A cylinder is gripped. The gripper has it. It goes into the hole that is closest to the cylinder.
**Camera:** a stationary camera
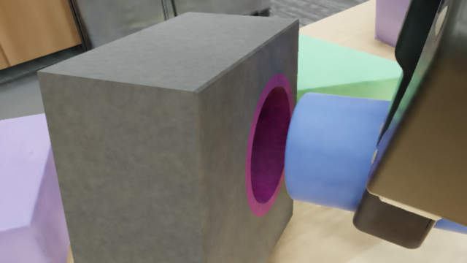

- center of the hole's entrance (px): (272, 145)
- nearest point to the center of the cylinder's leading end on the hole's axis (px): (297, 149)
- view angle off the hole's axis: 73°
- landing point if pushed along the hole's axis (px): (276, 142)

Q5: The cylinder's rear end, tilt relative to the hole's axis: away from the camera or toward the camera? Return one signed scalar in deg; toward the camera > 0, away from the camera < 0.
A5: +2
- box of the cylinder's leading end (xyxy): [282, 92, 316, 200]

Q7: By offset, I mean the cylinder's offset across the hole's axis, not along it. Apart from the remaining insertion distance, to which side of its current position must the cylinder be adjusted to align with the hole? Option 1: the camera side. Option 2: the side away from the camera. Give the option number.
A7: 1

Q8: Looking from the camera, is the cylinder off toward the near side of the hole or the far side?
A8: Far side
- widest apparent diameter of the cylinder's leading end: 109 px
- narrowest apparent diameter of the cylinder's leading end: 31 px
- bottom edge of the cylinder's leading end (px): (293, 201)

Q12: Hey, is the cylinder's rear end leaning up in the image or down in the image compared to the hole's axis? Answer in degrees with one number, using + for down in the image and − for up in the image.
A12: -1
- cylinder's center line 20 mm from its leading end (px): (356, 153)
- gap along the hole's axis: 9.3 mm
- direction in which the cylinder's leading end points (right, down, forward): [-0.91, -0.12, 0.41]
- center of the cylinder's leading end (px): (301, 146)
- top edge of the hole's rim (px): (282, 85)
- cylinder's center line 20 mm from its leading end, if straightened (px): (357, 155)
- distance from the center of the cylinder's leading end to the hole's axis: 4.8 mm
